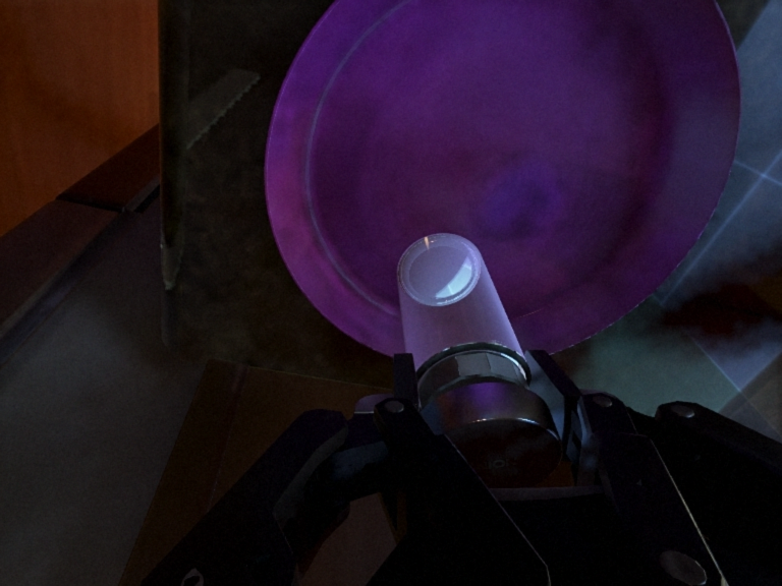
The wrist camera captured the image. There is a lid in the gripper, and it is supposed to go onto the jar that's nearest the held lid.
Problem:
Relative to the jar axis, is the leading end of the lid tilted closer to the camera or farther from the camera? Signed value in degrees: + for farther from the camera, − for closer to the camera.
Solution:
-2
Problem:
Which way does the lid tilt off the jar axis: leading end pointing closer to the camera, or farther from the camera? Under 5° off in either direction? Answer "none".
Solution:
none
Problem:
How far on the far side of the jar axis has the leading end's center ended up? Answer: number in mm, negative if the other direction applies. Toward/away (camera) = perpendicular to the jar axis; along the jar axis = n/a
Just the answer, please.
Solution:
-2.3
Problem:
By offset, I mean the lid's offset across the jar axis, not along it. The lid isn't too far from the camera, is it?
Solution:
No, it isn't.
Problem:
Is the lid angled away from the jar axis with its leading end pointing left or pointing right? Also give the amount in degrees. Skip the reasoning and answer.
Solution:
Right, 2°
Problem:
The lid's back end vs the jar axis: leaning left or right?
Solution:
Left
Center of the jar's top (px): [477, 412]
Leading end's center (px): [481, 427]
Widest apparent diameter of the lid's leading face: 139 px
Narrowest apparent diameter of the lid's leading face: 81 px
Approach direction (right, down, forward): [-0.05, -0.58, 0.81]
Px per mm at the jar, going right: 3.0
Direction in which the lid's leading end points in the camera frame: [-0.03, -0.61, 0.79]
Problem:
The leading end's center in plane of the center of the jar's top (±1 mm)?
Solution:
No
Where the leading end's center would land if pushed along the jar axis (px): [475, 408]
